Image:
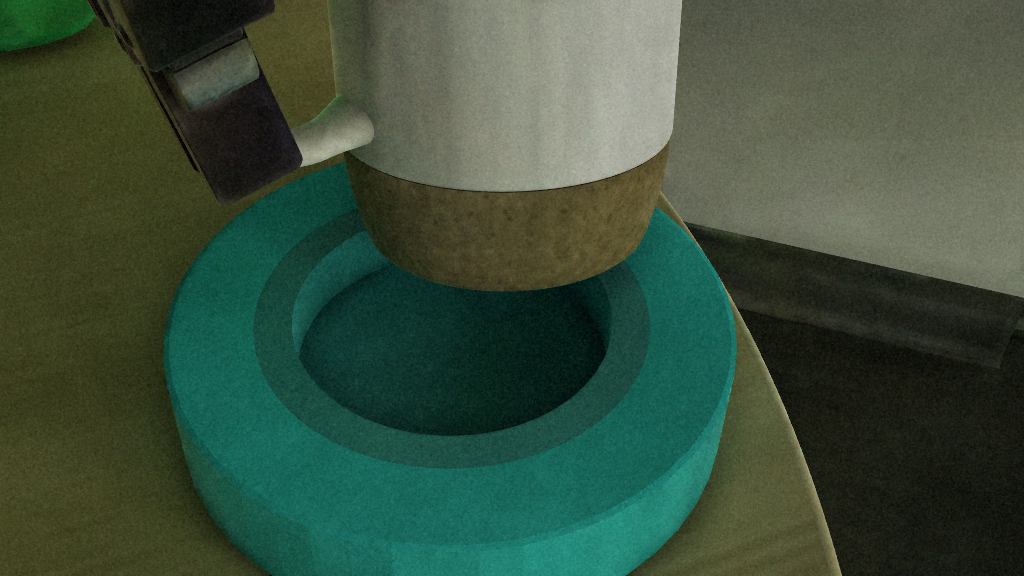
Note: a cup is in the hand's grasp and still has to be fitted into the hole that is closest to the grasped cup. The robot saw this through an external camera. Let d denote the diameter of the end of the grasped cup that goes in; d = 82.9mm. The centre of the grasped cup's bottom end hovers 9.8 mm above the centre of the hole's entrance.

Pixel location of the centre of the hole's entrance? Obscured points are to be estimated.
[453, 312]
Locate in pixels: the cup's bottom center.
[507, 227]
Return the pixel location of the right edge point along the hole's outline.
[611, 314]
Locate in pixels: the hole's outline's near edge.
[448, 435]
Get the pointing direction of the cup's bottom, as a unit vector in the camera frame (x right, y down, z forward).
[0.01, 0.87, 0.49]
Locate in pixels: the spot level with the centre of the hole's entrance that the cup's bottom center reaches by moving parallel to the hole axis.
[506, 254]
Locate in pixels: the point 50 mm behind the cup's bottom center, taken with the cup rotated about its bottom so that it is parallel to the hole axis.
[511, 71]
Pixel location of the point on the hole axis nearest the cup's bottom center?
[452, 285]
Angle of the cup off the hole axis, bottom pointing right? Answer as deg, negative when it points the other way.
+2
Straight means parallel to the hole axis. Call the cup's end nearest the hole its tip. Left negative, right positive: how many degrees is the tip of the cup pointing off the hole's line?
2°
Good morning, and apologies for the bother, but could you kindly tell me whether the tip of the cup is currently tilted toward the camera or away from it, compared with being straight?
Toward
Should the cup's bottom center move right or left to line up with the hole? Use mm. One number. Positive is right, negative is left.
-14.4
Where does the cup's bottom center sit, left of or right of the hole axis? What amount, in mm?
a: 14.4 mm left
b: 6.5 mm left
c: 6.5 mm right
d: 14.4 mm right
d
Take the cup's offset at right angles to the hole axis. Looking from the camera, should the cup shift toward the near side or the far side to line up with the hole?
Near side
